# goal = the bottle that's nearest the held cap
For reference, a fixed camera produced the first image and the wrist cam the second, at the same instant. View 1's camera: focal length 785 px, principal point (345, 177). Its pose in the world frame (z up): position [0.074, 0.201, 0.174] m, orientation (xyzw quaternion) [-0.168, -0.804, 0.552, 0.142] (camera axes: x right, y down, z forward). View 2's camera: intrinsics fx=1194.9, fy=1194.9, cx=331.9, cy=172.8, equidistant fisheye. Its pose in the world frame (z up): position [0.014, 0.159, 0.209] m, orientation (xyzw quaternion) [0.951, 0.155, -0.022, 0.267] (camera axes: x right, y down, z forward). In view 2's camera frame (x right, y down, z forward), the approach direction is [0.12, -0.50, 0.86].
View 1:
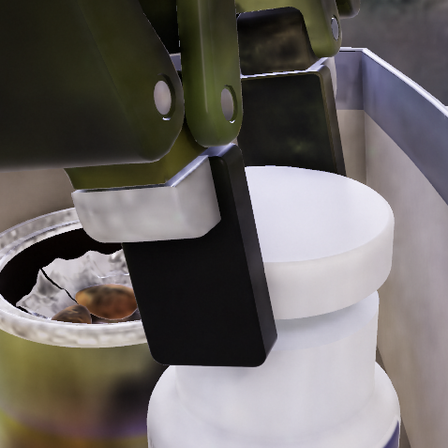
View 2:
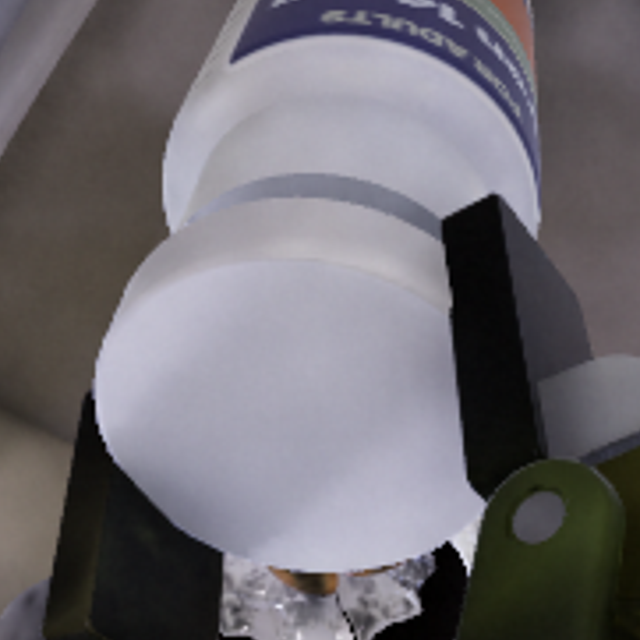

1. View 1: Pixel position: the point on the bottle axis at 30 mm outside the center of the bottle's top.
(278, 150)
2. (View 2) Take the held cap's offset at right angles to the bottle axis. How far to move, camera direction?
1.7 mm toward the camera.
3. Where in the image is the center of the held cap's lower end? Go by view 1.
(273, 256)
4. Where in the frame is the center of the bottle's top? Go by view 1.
(276, 293)
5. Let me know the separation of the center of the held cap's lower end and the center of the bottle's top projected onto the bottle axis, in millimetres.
7.3 mm
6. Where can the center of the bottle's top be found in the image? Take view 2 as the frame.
(323, 322)
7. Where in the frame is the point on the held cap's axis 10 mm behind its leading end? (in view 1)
(273, 210)
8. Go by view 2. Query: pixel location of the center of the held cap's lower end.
(313, 371)
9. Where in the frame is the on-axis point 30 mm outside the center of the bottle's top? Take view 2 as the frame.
(284, 503)
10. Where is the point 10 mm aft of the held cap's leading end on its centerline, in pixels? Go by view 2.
(301, 429)
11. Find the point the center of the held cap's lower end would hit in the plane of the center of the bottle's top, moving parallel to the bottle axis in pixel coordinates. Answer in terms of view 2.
(321, 333)
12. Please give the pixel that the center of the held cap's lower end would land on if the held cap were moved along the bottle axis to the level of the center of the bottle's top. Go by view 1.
(272, 289)
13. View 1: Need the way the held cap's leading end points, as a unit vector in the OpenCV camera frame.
[-0.04, 0.93, 0.37]
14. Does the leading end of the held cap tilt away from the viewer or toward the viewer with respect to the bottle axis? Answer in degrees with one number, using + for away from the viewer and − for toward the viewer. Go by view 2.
1
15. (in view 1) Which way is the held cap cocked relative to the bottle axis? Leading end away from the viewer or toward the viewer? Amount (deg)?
away, 1°
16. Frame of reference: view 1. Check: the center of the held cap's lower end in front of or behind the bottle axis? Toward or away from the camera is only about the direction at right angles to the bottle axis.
behind
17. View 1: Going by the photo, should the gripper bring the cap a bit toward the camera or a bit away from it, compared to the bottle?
A bit toward the camera, 1.5 mm.
